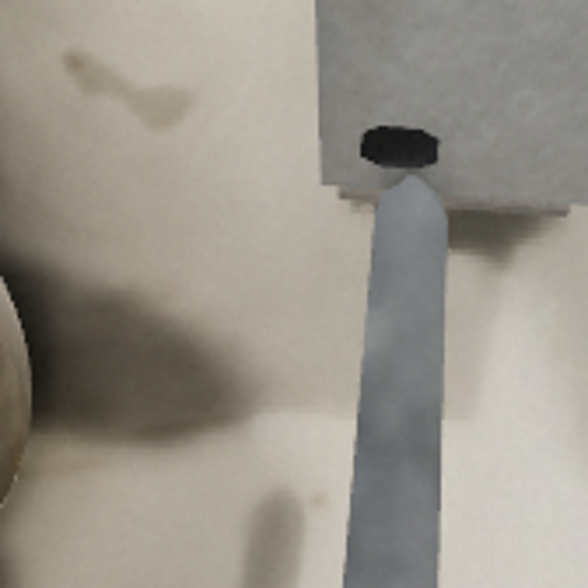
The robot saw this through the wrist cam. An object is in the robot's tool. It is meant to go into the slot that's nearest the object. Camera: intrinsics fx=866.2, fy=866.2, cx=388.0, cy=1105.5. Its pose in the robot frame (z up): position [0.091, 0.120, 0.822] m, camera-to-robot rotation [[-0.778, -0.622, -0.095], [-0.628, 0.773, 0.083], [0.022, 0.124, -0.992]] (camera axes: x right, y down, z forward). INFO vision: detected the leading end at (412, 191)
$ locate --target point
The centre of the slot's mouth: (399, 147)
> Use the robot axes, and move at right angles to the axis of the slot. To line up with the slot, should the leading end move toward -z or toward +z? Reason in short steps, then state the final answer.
Move to the right ≈ -2.4 mm, along [-0.81, -0.58, -0.01]
Move further from the camera ≈ 2.5 mm, along [-0.24, 0.35, -0.91]
z: -2.4 × -0.01 + 2.5 × -0.91 = -2.3 mm
So: -z
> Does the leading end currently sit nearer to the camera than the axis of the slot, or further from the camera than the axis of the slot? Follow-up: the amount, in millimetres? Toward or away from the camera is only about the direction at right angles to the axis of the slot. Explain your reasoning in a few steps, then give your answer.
Leading end at (412, 191), slot at (399, 147)
Gap along the axis ≈ 16.0 mm
Pushed straight in, it lands at (415, 127)
Its miss has a component of 21.6 px nearer to the camera
Scale that way ≈ 8.5 px/mm
Offset = 21.6 / 8.5 = 2.5 mm
So: 2.5 mm nearer
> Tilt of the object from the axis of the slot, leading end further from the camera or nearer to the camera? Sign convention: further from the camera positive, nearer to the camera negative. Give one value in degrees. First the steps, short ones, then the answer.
Leading end at (412, 191)
50 mm back along its center line: (396, 492)
If it were straight, that would be at (400, 422)
The difference has a component of 76.1 px further from the camera
At about 7.13 px/mm, that's 76.1 / 7.13 = 10.7 mm
Its rear end leans asin(10.7 / 50) = 12° that way, so its leading end points nearer to the camera
So: -12
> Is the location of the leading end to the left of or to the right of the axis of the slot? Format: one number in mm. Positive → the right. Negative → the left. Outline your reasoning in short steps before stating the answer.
Leading end at (412, 191), slot at (399, 147)
Gap along the axis ≈ 16.0 mm
Pushed straight in, it lands at (415, 127)
Its miss has a component of 14.6 px to the right
Scale that way ≈ 6.23 px/mm
Offset = 14.6 / 6.23 = 2.3 mm
So: 2.3
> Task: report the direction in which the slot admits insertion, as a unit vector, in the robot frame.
[0.53, -0.74, -0.42]
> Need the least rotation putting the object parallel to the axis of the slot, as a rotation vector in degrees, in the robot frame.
[10, 7, 0]
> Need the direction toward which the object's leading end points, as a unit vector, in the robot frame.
[0.57, -0.79, -0.22]
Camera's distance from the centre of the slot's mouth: 20.9 cm
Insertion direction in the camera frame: [0.04, -0.95, 0.30]
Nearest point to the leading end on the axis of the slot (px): (396, 210)
